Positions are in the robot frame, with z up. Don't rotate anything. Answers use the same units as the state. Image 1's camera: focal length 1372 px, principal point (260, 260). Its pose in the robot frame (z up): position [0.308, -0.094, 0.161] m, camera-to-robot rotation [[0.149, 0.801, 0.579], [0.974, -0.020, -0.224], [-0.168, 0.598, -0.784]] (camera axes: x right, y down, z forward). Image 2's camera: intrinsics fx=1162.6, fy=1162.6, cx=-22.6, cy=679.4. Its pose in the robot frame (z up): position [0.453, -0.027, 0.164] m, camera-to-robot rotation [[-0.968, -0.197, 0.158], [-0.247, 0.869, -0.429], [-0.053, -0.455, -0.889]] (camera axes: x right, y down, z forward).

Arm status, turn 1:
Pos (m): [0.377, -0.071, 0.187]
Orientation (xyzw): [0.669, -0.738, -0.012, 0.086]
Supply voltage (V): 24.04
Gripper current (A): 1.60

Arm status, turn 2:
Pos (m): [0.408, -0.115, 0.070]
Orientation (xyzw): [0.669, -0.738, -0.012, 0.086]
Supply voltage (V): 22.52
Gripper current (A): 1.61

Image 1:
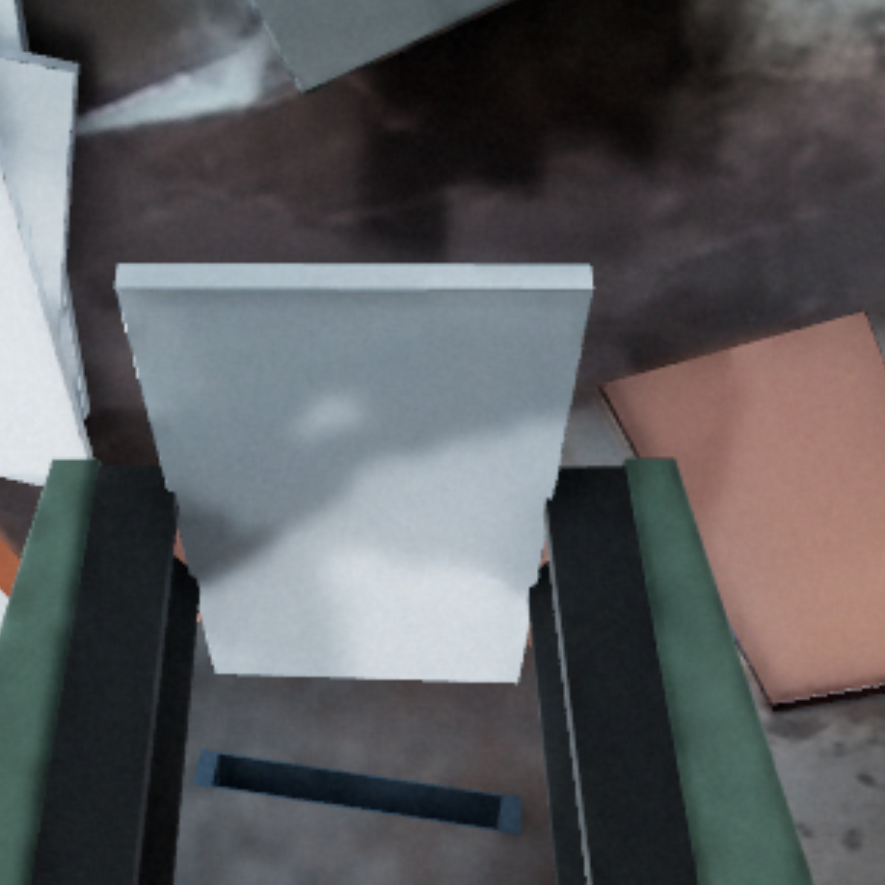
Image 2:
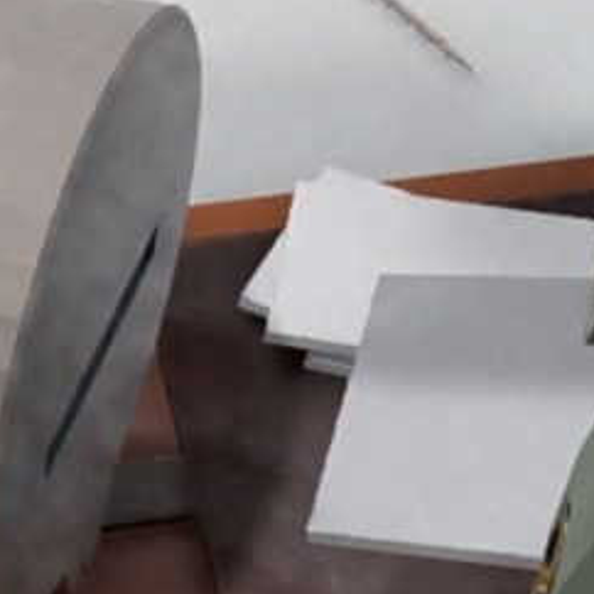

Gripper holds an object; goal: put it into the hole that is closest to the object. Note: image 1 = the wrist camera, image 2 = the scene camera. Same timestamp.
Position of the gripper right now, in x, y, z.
[0.408, -0.115, 0.070]
